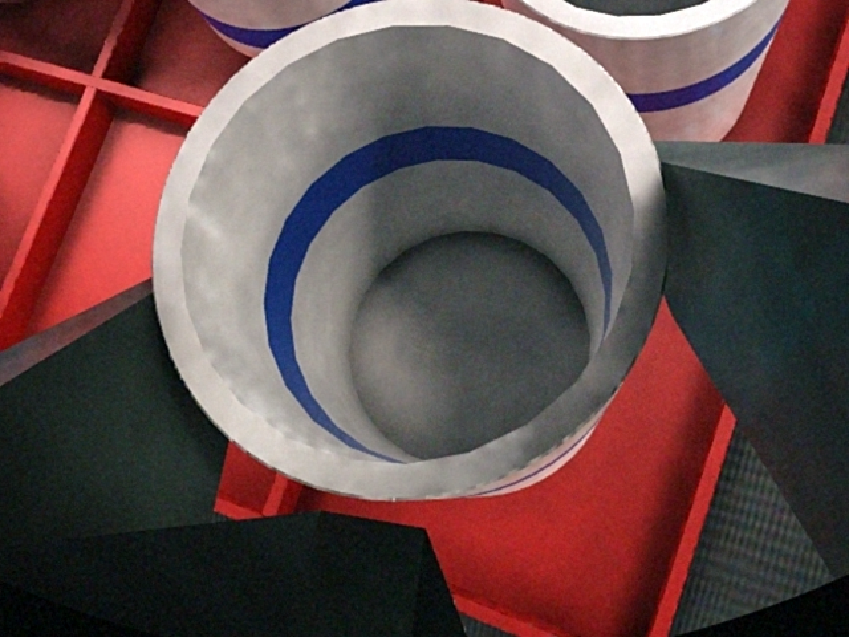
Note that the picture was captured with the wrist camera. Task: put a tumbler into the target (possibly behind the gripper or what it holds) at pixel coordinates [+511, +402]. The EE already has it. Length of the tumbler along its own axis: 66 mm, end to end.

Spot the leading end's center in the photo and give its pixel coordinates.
[475, 361]
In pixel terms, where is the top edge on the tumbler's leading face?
[475, 234]
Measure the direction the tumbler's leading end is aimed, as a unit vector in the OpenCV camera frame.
[0.17, 0.24, 0.96]
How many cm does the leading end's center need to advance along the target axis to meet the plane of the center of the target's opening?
Unclear from nearly end-on: about 2.80 to 4.70 cm. A look from the side would settle it.
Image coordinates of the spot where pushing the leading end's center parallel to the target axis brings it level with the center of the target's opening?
[501, 385]
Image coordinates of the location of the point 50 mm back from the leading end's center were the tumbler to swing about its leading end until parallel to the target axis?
[405, 293]
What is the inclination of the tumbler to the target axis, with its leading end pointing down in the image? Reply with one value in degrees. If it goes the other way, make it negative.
+2
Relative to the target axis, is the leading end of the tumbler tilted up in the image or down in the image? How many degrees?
Down, 2 degrees
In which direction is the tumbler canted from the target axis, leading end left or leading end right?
Left
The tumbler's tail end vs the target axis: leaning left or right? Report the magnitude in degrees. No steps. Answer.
Right, 3 degrees
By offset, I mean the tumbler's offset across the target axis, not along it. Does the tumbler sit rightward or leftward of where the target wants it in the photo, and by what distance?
Leftward, 1.9 mm
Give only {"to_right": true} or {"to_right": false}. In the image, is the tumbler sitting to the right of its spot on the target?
{"to_right": false}
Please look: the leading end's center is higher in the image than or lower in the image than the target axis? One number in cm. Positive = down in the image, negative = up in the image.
-0.35
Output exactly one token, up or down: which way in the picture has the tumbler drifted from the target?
up
